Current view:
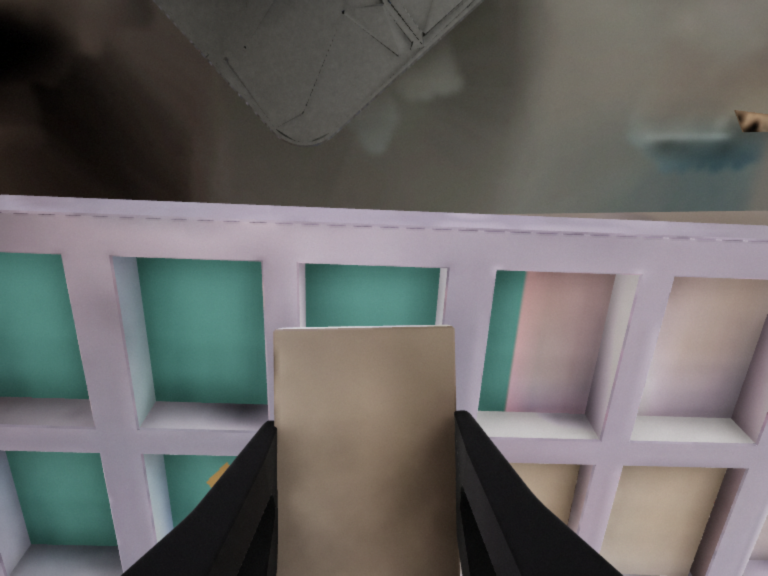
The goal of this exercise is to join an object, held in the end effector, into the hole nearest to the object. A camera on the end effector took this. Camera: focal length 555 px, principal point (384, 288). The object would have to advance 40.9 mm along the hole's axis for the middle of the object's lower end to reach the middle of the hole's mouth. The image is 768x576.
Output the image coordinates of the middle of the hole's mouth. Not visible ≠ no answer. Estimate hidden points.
(369, 355)
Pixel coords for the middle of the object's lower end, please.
(367, 444)
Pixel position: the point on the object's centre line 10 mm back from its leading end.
(366, 456)
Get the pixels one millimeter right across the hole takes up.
3.4
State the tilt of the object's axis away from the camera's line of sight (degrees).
13.7
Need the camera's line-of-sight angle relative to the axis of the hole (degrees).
30.0
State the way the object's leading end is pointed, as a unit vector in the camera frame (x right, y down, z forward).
[-0.01, 0.04, 1.00]
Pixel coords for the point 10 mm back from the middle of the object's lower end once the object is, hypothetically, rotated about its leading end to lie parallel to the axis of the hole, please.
(366, 475)
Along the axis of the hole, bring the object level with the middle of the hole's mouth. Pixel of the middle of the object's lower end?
(369, 352)
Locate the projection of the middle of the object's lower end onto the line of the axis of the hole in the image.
(367, 448)
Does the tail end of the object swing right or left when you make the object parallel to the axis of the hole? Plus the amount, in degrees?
0.7° right
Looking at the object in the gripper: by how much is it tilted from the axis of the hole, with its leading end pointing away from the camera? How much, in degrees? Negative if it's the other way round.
25.1
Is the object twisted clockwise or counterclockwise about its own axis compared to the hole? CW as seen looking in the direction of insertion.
Counterclockwise
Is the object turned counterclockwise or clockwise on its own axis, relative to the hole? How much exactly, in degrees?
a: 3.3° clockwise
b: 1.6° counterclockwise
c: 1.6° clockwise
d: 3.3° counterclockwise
d
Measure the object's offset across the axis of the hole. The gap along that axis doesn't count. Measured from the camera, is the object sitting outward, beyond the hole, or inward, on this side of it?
Inward
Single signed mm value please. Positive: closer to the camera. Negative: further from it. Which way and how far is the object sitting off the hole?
1
